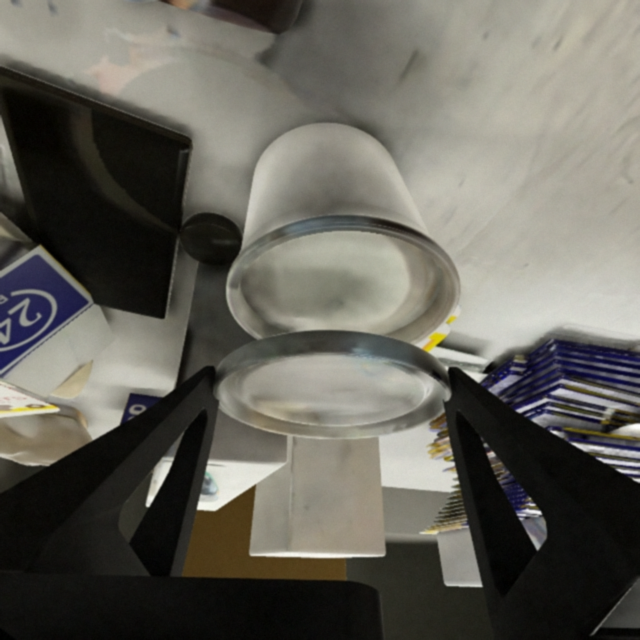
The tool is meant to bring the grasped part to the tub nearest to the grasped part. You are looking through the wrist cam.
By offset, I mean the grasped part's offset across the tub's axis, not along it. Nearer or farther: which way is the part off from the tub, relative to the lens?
Farther
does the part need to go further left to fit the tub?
no
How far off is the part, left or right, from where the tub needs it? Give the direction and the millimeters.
4 mm left
